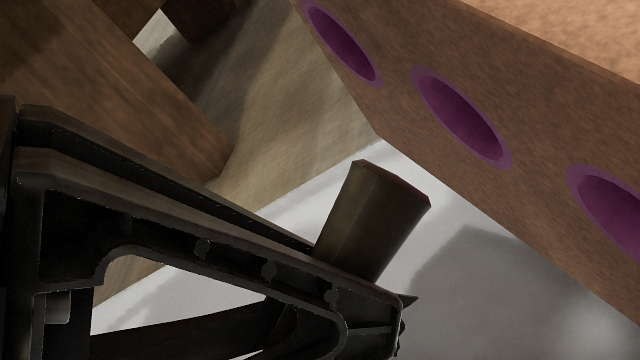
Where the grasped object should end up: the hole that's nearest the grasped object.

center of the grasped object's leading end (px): (396, 174)
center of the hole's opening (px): (459, 118)
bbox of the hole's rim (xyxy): [418, 74, 503, 161]
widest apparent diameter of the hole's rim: 117 px
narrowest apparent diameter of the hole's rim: 32 px
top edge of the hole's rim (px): (418, 76)
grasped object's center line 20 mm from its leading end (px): (347, 259)
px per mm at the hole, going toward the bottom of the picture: 4.9
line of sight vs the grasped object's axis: 89°
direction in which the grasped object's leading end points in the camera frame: [0.50, -0.86, -0.03]
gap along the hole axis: 17.6 mm
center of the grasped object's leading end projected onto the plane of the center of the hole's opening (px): (458, 116)
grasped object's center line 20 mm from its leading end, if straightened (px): (325, 243)
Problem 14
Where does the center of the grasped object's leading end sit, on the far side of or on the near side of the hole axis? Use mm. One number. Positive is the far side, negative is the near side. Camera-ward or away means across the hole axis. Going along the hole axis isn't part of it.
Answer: -0.3
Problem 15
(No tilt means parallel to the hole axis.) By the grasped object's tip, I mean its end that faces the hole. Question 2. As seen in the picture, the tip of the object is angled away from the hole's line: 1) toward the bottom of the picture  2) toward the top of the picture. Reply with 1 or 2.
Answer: 2
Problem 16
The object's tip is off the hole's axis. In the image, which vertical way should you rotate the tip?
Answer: Down
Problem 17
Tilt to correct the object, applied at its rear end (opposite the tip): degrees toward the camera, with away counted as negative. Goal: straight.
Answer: 8°
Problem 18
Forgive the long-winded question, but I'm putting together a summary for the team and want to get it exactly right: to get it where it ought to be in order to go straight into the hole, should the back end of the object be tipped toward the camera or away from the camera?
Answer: Toward
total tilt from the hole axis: 18°
